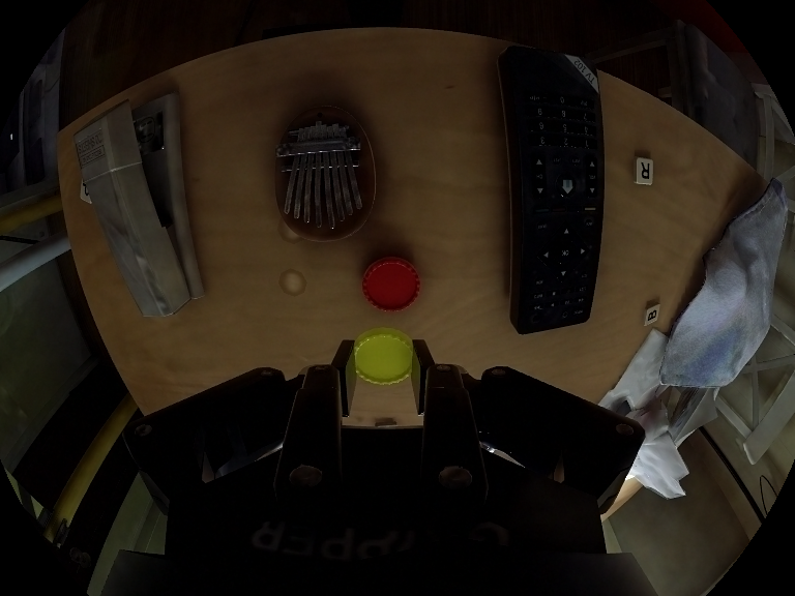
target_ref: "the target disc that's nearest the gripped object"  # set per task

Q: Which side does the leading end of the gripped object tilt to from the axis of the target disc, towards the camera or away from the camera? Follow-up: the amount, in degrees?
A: towards, 1°

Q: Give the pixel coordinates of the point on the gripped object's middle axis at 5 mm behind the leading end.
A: [383, 359]

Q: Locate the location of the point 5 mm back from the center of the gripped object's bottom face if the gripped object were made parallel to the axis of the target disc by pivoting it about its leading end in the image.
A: [383, 359]

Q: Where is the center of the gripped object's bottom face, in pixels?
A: [383, 353]

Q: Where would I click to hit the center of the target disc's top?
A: [391, 286]

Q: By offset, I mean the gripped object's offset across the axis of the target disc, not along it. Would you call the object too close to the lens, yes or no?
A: No

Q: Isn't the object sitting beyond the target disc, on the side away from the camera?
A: Yes

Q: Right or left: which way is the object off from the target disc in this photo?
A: It's off to the left.

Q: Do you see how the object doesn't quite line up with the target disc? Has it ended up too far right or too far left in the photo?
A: It's ended up too far left.

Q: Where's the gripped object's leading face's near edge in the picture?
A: [383, 326]

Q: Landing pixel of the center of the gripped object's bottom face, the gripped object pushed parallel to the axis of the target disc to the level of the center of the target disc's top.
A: [383, 320]

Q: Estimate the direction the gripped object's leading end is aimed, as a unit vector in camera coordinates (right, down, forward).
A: [-0.03, -0.46, 0.89]

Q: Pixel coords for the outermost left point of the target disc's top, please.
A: [362, 287]

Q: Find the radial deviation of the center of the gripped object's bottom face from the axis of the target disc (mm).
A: 21.8 mm
